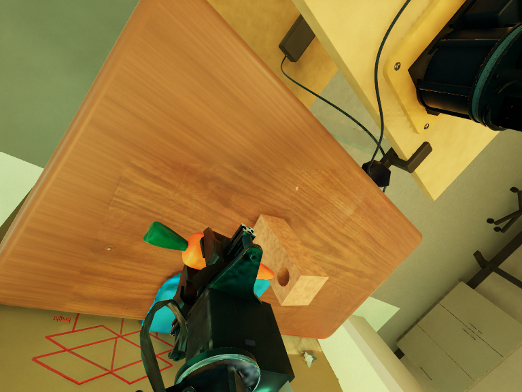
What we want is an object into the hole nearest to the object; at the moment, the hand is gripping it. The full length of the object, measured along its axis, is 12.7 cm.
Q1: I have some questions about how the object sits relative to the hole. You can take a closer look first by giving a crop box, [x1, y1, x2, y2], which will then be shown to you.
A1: [230, 220, 330, 320]
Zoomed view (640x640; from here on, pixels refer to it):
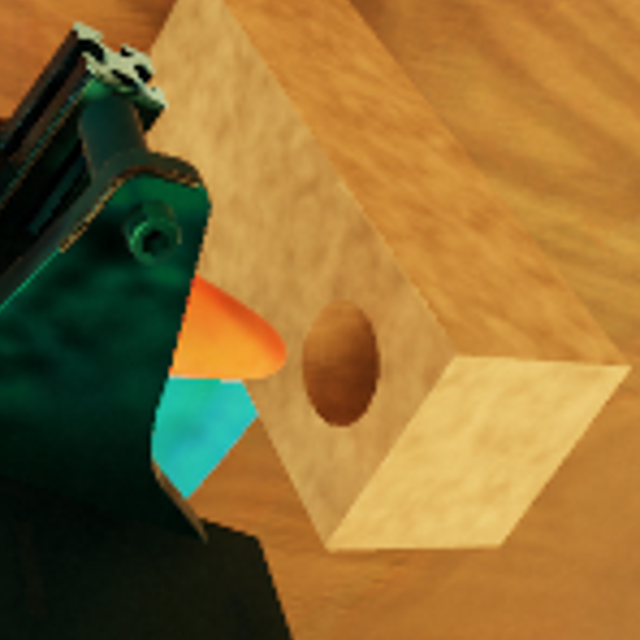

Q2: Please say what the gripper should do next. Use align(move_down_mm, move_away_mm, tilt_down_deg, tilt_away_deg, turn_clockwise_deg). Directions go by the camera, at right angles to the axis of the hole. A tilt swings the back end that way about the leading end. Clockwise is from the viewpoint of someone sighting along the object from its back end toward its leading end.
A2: align(0.1, -2.5, 12, 3, 0)
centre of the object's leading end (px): (280, 357)
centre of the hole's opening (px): (339, 362)
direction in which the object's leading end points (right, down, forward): [0.75, 0.42, 0.50]
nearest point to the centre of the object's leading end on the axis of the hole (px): (290, 359)
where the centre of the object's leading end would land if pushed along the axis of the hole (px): (329, 360)
